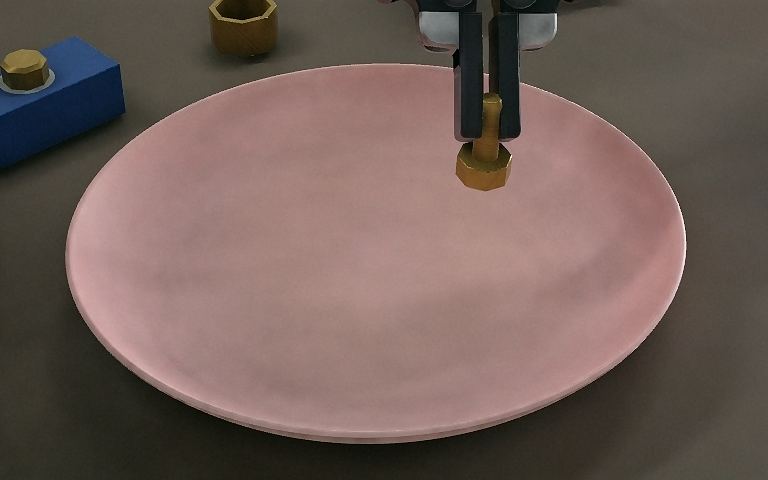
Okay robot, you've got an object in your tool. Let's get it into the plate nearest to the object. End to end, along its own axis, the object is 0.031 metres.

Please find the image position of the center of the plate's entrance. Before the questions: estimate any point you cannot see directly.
[373, 222]

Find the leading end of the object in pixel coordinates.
[482, 177]

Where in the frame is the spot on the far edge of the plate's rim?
[380, 68]

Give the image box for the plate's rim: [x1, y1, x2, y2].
[71, 69, 675, 428]

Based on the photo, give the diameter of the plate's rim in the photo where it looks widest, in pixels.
604

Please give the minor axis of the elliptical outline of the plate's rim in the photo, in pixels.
358

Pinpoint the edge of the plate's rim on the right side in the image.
[673, 223]

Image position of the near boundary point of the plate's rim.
[362, 430]

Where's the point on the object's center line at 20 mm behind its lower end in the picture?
[488, 126]

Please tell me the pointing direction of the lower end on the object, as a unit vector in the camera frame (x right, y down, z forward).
[-0.05, 0.76, 0.65]

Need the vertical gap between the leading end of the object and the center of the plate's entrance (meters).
0.018

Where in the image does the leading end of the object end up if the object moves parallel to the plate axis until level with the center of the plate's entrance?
[481, 224]

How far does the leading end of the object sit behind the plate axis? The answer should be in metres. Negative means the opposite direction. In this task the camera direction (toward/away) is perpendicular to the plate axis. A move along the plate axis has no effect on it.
-0.001

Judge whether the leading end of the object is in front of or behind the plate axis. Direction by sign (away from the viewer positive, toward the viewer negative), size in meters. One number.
-0.001

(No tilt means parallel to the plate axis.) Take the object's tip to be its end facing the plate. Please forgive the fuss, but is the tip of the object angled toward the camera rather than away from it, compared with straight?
No

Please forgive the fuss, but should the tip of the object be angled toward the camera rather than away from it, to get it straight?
Yes

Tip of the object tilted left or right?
Left

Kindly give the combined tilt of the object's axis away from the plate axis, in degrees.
5

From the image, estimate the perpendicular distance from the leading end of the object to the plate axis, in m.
0.035
